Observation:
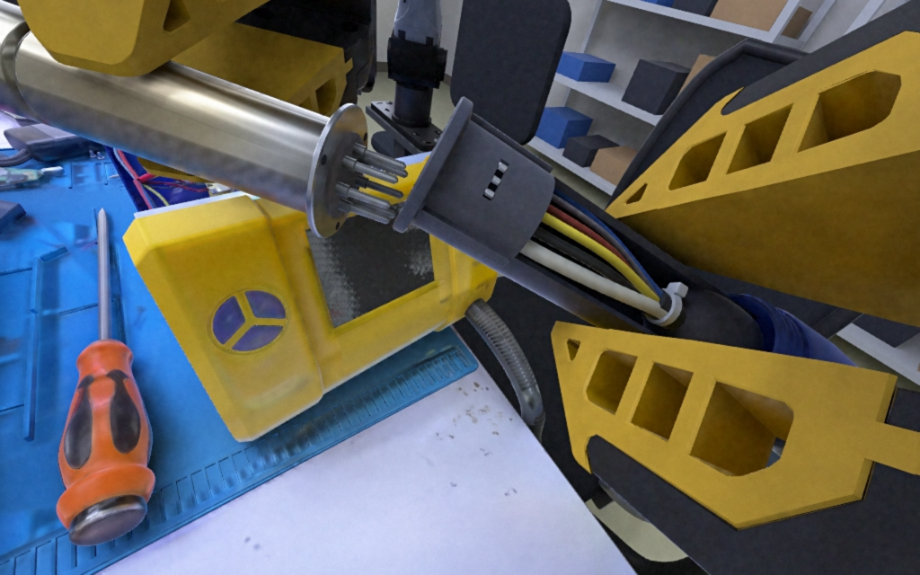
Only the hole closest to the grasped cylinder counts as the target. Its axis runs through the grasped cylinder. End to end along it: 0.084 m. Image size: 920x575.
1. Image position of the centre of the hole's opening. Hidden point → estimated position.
[425, 164]
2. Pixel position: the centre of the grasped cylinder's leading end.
[398, 194]
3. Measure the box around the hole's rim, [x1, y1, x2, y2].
[401, 116, 450, 209]
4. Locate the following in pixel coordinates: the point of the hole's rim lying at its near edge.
[427, 162]
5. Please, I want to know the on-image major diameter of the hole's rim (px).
105 px
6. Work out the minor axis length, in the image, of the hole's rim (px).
1 px
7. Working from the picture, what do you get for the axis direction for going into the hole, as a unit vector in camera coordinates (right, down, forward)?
[0.86, 0.45, 0.24]
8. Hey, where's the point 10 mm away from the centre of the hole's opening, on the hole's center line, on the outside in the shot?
[382, 138]
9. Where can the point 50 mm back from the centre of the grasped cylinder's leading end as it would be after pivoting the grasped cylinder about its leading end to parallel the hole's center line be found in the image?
[157, 56]
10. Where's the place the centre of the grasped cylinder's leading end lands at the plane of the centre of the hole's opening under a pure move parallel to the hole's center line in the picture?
[406, 199]
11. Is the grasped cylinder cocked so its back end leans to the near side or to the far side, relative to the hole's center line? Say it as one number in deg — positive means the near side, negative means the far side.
-8
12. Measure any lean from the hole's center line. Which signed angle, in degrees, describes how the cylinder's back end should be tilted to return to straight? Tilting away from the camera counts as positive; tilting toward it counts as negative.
-8°
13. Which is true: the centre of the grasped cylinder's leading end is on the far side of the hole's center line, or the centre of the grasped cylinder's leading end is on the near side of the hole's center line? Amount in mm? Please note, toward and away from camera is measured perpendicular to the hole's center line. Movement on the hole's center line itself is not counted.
Hard to tell from this view: probably between 4 mm to the near side and 12 mm to the far side. A closer look or another angle would help.
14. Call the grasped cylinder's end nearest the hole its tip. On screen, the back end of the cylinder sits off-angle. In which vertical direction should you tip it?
Up
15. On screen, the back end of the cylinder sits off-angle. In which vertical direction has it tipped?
Down
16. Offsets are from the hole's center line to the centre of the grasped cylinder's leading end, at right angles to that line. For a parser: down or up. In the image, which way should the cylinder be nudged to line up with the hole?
up
